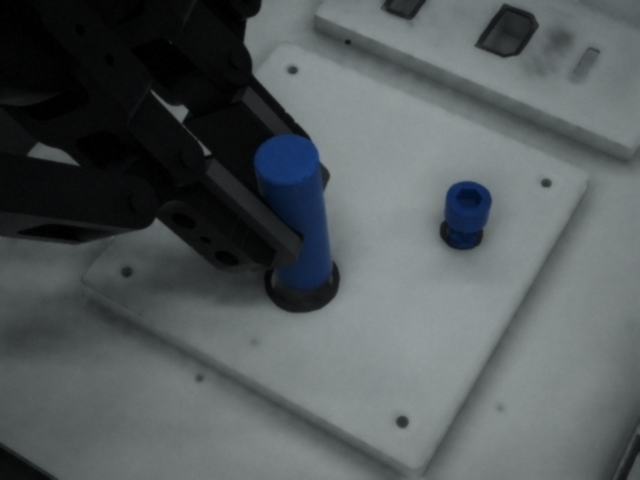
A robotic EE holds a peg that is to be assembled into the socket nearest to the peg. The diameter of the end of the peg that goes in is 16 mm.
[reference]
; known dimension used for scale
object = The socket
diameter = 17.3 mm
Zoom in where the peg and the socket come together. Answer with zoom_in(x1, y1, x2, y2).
zoom_in(190, 130, 430, 370)
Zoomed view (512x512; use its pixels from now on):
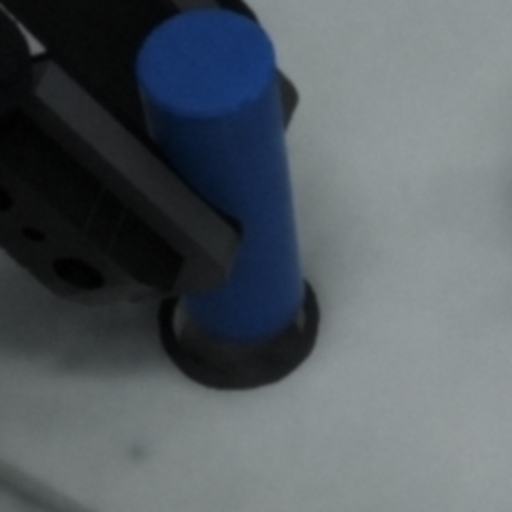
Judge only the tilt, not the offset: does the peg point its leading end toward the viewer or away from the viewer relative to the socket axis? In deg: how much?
Toward, 1.3°
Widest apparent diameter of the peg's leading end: 121 px
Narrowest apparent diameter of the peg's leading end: 100 px
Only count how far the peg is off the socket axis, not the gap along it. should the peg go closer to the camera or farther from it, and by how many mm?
closer to the camera, 1.8 mm
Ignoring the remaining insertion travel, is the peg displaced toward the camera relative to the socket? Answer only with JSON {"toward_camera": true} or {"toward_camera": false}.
{"toward_camera": false}
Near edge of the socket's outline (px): (242, 377)
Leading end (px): (244, 295)
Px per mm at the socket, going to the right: 7.5
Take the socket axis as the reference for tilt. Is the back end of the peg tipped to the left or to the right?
left
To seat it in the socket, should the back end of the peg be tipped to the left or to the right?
right
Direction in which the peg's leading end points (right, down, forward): [0.08, 0.56, 0.82]
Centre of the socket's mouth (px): (239, 319)
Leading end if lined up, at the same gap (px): (238, 307)
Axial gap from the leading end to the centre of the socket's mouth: 3.2 mm
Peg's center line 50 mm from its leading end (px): (206, 59)
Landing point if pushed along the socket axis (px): (245, 308)
